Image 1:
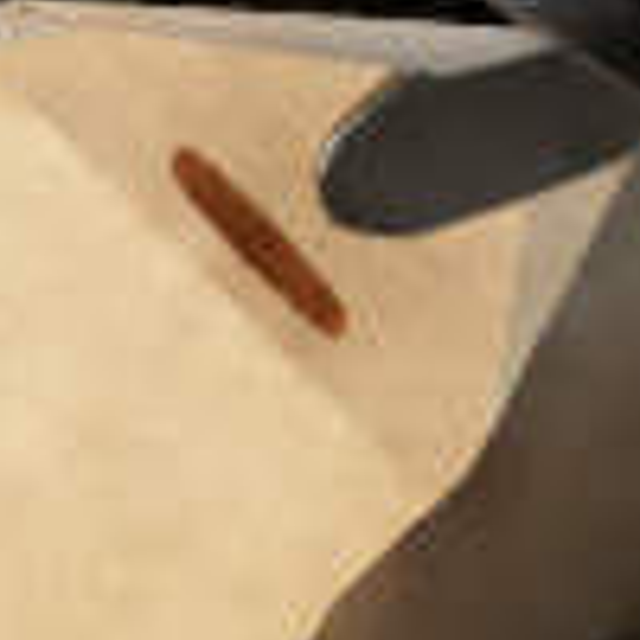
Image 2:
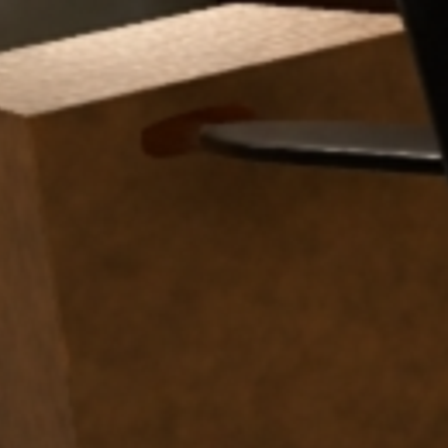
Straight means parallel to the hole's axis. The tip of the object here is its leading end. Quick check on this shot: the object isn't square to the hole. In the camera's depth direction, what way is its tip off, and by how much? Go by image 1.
Away from the camera, 5°

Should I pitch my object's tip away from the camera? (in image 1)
No.
